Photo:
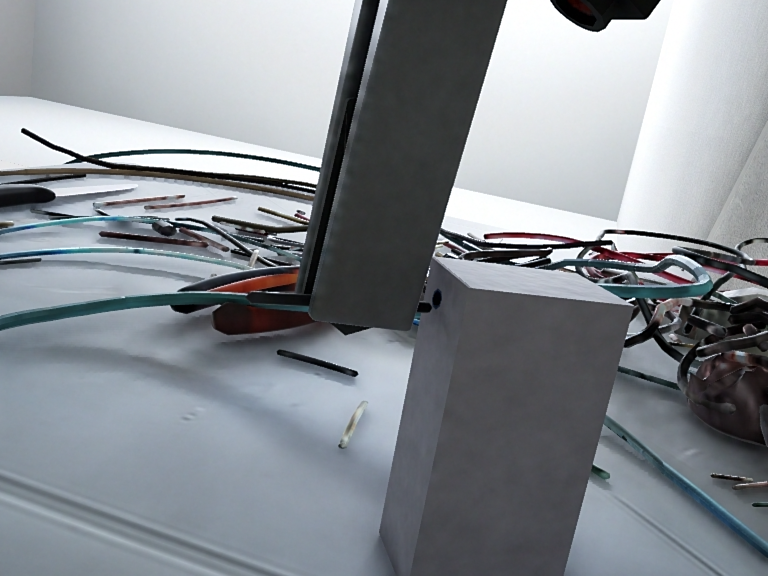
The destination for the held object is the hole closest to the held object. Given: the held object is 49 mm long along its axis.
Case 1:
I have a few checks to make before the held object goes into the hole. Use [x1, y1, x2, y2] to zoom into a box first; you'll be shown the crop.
[370, 250, 470, 350]
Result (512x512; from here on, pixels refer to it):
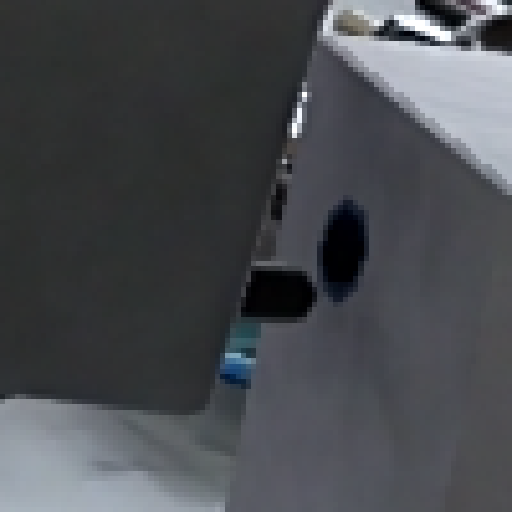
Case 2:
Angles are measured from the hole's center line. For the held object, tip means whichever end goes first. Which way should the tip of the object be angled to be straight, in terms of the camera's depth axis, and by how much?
Toward the camera, 7°
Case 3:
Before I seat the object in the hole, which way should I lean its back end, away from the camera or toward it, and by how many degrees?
Away from the camera, by 7 degrees.
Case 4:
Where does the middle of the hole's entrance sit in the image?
[342, 250]
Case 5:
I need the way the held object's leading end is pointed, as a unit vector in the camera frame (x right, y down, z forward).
[0.92, 0.06, 0.39]
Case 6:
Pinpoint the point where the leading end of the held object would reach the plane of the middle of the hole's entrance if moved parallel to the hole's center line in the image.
[344, 298]
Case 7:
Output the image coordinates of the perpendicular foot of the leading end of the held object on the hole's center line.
[318, 248]
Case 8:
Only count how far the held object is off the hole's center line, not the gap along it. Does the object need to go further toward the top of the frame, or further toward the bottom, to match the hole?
Further toward the top
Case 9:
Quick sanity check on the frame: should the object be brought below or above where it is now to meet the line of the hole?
Above
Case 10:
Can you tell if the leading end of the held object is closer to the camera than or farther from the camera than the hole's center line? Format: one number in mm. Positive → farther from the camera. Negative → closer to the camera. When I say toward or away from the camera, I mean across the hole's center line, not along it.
-1.0
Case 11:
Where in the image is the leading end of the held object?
[320, 296]
